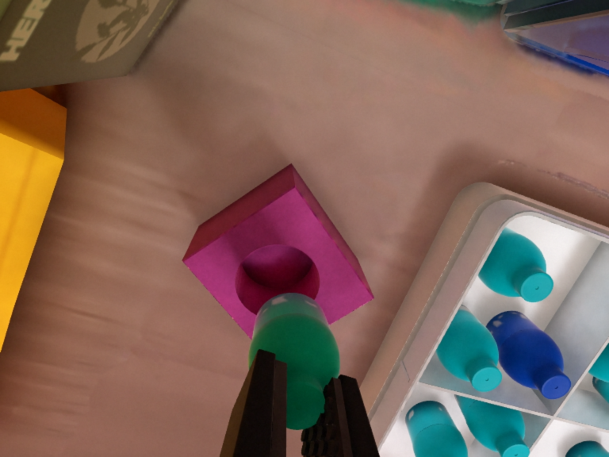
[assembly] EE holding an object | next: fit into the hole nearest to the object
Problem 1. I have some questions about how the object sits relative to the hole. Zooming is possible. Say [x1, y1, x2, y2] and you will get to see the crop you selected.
[130, 167, 420, 457]
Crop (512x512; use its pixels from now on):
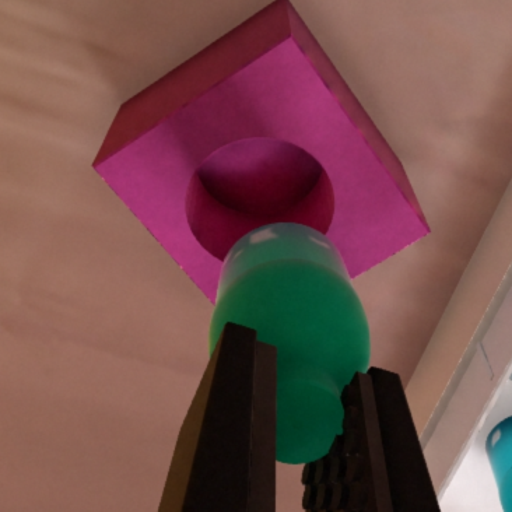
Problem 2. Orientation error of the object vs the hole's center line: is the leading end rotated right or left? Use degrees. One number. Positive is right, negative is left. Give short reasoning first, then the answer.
Leading end at x=283, y=279
30 mm back along its center line: x=293, y=376
If it were straight, that would be at x=290, y=395
The difference has a component of 3.4 px right
At about 6.79 px/mm, that's 3.4 / 6.79 = 0.5 mm
Its back end leans asin(0.5 / 30) = 1° that way, so its leading end points left
So: -1
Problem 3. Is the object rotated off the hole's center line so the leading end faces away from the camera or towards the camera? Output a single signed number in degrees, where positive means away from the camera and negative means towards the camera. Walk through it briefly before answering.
If it were straight, the object would be seen about 34° from end-on
It's seen about 28° from end-on
Its back end leans 34 - 28 = 6° towards the camera, so its leading end points away from the camera
So: 6
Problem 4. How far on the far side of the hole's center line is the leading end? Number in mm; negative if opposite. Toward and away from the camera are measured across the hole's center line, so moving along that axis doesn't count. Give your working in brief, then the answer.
Leading end at x=283, y=279, hole at x=260, y=205
Gap along the axis ≈ 21.8 mm
Pushed straight in, it lands at x=279, y=221
Its miss has a component of 16.2 px away from the camera
Scale that way ≈ 4.17 px/mm
Offset = 16.2 / 4.17 = 3.9 mm
So: 3.9
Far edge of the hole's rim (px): x=262, y=269
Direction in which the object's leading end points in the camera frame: [-0.08, -0.25, 0.97]
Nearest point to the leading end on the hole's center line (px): x=260, y=262
